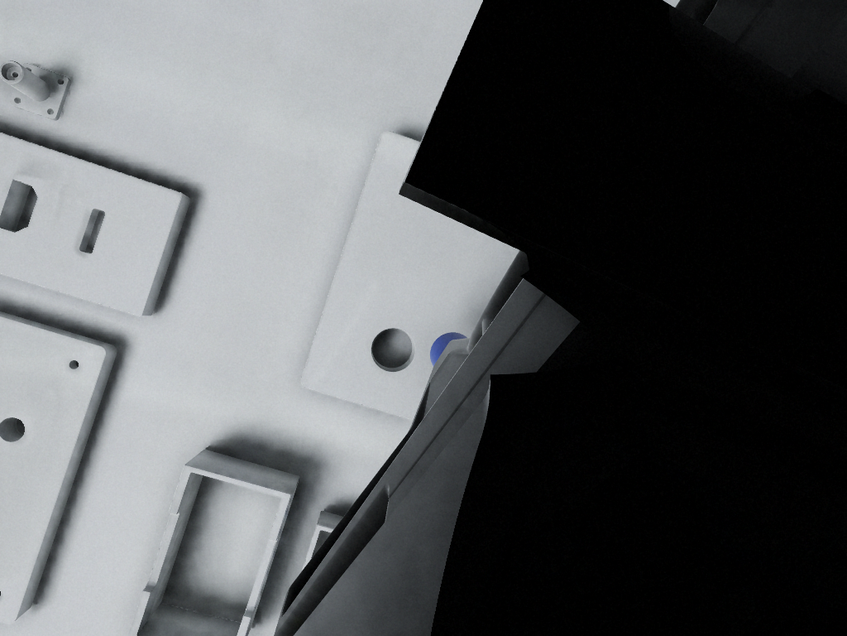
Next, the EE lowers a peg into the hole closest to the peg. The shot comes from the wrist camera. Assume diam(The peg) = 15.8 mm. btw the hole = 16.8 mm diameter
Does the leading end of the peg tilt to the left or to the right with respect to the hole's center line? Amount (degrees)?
Hard to tell from this view: somewhere between 58.0° left and 13.0° right. I'd look again from closer, or from another side.
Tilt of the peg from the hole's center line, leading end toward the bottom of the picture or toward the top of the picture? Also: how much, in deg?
Can't tell exactly from this view: probably between 45.0° up and 26.0° down. I'd look again from closer, or from another side.
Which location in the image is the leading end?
(451, 353)
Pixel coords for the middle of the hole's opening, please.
(393, 349)
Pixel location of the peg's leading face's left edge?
(429, 354)
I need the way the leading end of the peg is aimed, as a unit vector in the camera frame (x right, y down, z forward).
[-0.11, -0.18, 0.98]
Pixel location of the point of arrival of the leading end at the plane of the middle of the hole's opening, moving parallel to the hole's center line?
(443, 349)
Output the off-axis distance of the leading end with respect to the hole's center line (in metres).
0.0199 m
